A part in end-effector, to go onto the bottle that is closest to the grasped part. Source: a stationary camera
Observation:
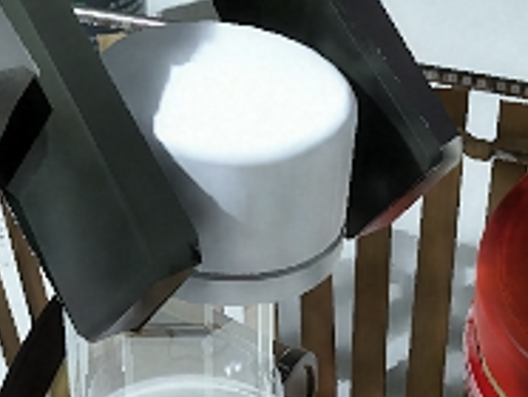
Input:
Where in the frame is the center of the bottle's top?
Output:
[169, 278]
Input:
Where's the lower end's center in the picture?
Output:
[208, 227]
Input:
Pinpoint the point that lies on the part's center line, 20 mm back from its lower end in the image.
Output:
[226, 82]
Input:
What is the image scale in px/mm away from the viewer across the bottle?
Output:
5.1
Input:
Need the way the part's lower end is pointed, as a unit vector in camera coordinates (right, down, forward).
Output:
[-0.07, 0.85, 0.52]
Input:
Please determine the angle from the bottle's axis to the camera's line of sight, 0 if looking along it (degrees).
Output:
52.0°
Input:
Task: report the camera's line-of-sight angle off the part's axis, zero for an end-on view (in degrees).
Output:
55.6°
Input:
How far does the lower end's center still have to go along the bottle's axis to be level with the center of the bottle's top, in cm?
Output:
0.67 cm
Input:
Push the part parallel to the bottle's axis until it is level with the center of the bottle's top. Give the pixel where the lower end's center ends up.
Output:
[210, 272]
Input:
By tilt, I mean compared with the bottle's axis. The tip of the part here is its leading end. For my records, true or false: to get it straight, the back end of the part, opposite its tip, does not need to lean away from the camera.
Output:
True
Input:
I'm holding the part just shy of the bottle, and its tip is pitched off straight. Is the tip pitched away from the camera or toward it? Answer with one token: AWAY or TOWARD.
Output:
TOWARD
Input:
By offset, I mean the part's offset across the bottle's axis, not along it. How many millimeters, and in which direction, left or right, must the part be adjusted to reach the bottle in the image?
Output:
4.9 mm, left
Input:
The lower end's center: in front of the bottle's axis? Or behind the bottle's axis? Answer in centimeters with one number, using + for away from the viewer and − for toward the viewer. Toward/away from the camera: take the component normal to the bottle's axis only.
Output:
0.08
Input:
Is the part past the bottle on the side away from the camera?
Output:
Yes
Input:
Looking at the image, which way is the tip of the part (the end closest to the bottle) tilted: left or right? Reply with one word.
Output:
left
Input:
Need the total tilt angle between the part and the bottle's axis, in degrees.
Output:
7.6°
